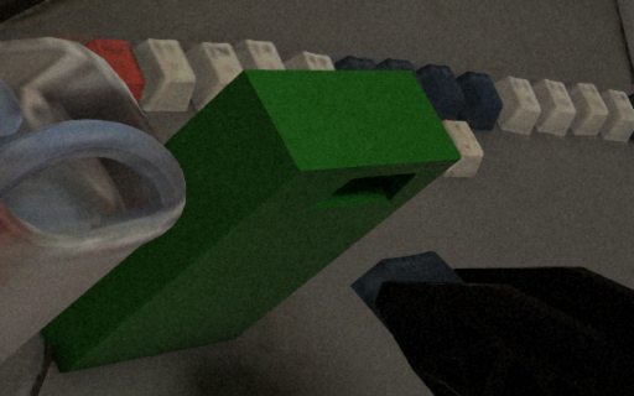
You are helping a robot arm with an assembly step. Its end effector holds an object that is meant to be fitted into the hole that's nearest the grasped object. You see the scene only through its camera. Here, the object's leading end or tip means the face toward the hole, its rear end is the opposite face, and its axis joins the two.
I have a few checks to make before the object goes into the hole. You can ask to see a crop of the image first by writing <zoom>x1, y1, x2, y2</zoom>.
<zoom>280, 110, 510, 340</zoom>
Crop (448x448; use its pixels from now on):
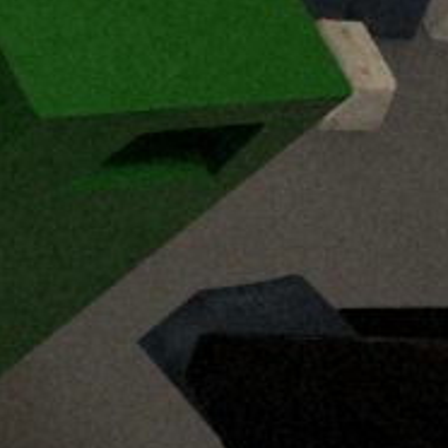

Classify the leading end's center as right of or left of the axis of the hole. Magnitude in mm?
3.0 mm left

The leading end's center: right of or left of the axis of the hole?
left

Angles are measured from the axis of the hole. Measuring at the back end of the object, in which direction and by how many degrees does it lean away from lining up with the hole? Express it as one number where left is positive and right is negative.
-10°

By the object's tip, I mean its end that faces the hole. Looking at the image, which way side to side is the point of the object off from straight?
Left

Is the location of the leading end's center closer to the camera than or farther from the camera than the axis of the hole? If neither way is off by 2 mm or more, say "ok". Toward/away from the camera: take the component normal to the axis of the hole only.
farther

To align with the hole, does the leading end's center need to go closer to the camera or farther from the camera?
closer

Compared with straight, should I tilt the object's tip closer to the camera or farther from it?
Closer to the camera.

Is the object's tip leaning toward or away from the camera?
It's leaning away from the camera.
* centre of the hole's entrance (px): (172, 156)
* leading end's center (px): (224, 302)
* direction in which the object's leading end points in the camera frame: [-0.59, -0.71, 0.38]
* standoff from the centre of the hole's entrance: 15.0 mm
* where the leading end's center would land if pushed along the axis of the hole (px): (164, 194)
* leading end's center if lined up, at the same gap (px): (234, 267)
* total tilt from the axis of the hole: 12 degrees
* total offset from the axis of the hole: 12.8 mm
